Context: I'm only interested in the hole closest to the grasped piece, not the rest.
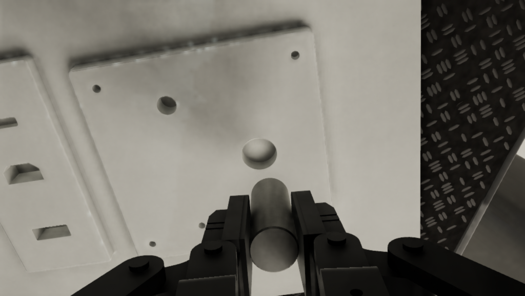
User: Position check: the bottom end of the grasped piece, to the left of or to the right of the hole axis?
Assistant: right
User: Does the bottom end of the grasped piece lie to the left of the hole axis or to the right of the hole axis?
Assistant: right
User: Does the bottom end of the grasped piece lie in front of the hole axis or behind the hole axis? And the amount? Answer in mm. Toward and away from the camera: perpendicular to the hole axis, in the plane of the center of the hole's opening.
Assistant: behind, 4 mm
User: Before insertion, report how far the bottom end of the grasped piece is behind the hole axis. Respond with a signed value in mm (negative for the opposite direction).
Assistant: 4
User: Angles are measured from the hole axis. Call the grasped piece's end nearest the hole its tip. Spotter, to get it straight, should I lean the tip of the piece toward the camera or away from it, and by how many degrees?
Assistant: Toward the camera, 13°
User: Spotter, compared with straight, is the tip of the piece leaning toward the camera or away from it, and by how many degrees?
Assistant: Away from the camera, 13°
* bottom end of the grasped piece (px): (269, 195)
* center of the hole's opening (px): (259, 154)
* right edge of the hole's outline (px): (276, 153)
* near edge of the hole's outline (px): (258, 138)
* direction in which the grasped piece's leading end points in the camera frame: [-0.01, -0.25, 0.97]
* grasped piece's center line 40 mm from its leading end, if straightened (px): (272, 259)
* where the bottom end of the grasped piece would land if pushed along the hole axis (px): (268, 160)
